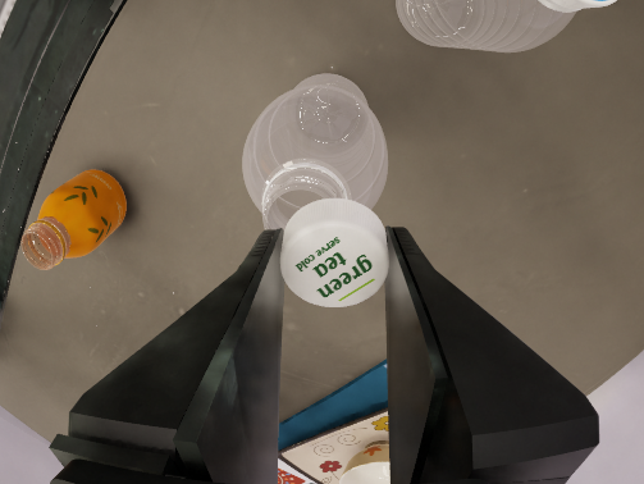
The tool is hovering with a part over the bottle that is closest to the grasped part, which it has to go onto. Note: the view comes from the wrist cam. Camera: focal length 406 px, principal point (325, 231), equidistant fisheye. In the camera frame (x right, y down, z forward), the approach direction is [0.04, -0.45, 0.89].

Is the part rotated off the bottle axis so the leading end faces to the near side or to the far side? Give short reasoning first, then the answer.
If it were straight, the part would be seen about 28° from end-on
It's seen about 35° from end-on
Its back end leans 35 - 28 = 7° to the far side, so its leading end points to the near side
Answer: Near side
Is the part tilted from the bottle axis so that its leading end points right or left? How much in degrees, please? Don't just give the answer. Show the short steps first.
Leading end at (334, 243)
10 mm back along its center line: (334, 264)
If it were straight, that would be at (333, 260)
The difference has a component of 1.4 px right
At about 3.67 px/mm, that's 1.4 / 3.67 = 0.4 mm
Its back end leans asin(0.4 / 10) = 2° that way, so its leading end points left
Answer: Left, 2°
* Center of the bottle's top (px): (301, 222)
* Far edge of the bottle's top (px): (297, 256)
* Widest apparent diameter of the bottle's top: 78 px
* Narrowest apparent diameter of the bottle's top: 70 px
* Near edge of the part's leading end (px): (342, 198)
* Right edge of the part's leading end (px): (385, 249)
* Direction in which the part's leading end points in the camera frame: [0.02, -0.55, 0.84]
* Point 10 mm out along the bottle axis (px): (298, 236)
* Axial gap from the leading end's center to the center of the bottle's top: 10.9 mm
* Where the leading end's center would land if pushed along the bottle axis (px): (335, 227)
